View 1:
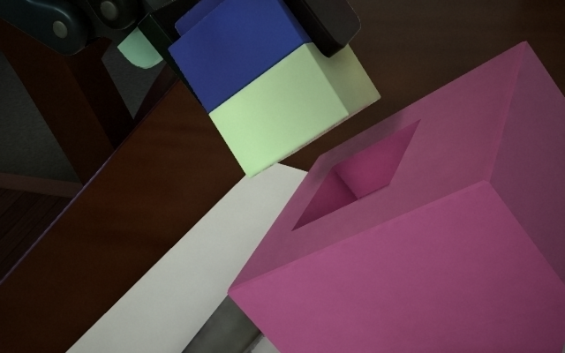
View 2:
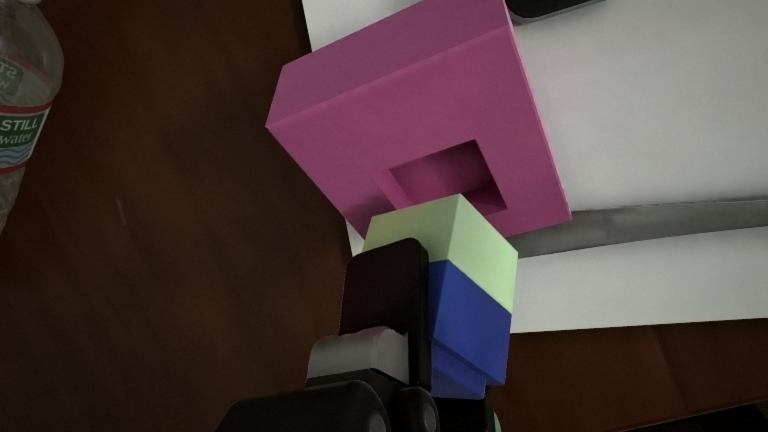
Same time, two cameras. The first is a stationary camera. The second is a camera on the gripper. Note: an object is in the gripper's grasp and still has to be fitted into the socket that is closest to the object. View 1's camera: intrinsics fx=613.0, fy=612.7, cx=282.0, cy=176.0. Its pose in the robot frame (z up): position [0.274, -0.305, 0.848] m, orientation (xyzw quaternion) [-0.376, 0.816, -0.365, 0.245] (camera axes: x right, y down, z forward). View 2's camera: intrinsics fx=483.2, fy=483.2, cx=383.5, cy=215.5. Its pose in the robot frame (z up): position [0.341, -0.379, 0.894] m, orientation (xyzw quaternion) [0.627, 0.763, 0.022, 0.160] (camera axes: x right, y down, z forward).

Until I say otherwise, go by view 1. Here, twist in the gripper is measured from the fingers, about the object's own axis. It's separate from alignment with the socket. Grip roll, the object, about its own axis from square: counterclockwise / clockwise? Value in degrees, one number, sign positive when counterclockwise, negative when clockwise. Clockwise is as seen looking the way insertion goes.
+9
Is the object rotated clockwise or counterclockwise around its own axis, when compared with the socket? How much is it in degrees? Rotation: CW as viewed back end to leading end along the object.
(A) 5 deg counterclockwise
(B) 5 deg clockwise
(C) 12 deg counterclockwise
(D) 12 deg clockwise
C
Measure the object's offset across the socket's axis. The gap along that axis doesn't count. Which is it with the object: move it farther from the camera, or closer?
Move it closer to the camera, 2.4 mm.
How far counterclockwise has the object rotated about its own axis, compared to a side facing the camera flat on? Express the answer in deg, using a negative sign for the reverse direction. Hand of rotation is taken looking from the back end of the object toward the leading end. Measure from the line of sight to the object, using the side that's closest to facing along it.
-22
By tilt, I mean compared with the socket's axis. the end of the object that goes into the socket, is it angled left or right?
left
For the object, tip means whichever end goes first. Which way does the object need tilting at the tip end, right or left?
Right
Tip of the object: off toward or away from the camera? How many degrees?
Toward, 13°
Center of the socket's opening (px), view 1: [356, 174]
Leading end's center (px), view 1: [318, 136]
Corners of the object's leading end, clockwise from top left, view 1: [248, 179], [349, 115], [382, 97], [294, 153]
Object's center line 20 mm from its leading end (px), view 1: [278, 72]
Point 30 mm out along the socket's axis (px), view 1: [286, 85]
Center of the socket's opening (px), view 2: [441, 192]
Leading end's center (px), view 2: [444, 234]
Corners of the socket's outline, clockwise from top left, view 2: [370, 174], [475, 138], [508, 209], [414, 235]
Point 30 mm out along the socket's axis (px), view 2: [446, 273]
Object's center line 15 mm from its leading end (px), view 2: [435, 279]
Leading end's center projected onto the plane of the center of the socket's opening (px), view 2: [442, 198]
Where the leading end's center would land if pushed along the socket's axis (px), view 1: [349, 176]
